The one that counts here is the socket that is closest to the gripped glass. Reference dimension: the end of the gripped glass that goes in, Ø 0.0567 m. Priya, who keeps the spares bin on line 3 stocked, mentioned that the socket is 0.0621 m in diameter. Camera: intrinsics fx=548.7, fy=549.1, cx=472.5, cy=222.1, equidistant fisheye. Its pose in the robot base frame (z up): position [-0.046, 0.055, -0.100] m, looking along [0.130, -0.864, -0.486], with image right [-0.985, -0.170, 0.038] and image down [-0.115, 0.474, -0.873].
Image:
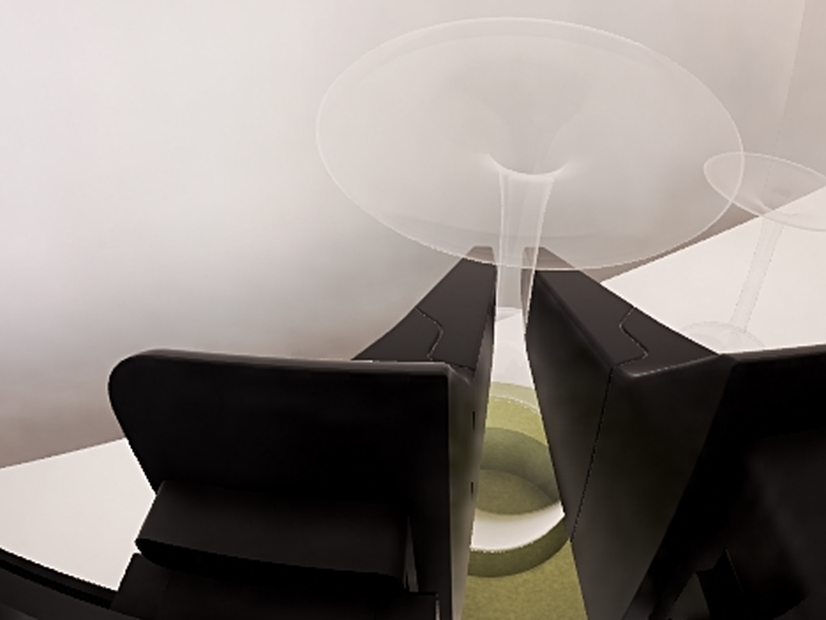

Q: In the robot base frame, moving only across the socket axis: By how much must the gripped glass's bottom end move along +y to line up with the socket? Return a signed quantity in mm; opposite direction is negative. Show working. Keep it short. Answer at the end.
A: Move right ≈ -0.1 mm, along [-1.00, -0.06, 0.00]
Move to the far side ≈ 0.5 mm, along [0.06, -1.00, 0.00]
y: -0.1 × -0.06 + 0.5 × -1.0 = -0.5 mm
=> -0.5
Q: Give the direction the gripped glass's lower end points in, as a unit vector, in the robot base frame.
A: [0.02, -0.26, -0.96]
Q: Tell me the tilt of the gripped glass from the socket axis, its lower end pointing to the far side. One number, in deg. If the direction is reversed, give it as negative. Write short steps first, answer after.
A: If it were straight, the gripped glass would be seen about 35° from end-on
It's seen about 20° from end-on
Its tail end leans 35 - 20 = 15° to the near side, so its lower end points to the far side
=> 15
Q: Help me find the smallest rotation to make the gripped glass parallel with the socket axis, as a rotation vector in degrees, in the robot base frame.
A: [15, 1, 0]
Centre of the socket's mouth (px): (487, 495)
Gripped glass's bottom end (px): (490, 471)
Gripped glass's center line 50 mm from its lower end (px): (498, 400)
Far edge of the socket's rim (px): (495, 427)
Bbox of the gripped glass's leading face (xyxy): [405, 397, 574, 552]
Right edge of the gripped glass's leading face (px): (575, 477)
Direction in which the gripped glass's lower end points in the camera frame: [-0.01, 0.72, 0.70]
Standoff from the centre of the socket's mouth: 15.6 mm
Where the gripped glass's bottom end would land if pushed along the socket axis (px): (487, 496)
